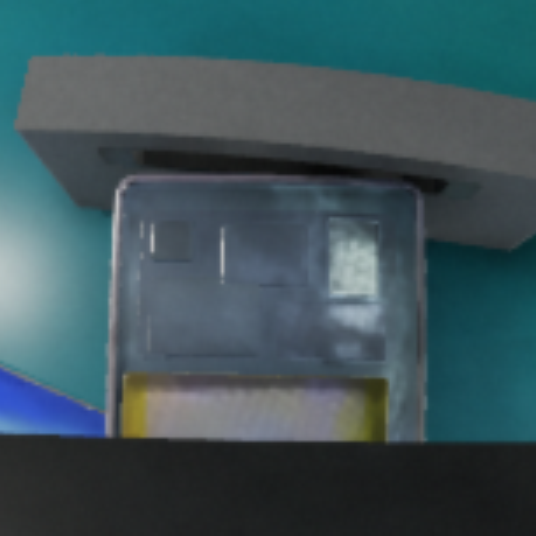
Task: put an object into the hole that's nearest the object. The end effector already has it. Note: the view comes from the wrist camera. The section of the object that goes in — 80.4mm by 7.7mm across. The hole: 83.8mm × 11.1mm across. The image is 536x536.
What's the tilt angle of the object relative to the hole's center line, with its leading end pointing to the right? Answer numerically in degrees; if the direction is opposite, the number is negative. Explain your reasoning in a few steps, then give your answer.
Leading end at (270, 177)
50 mm back along its center line: (267, 368)
If it were straight, that would be at (252, 366)
The difference has a component of 14.4 px to the right
At about 3.99 px/mm, that's 14.4 / 3.99 = 3.6 mm
Its tail end leans asin(3.6 / 50) = 4° that way, so its leading end points to the left
Answer: -4

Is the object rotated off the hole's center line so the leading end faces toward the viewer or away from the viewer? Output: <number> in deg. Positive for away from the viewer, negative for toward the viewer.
-2
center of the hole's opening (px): (290, 169)
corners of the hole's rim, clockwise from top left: (129, 149), (450, 181), (439, 194), (136, 165)
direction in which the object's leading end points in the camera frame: [0.02, -1.00, 0.03]
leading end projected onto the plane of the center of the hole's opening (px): (271, 167)
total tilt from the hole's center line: 5°
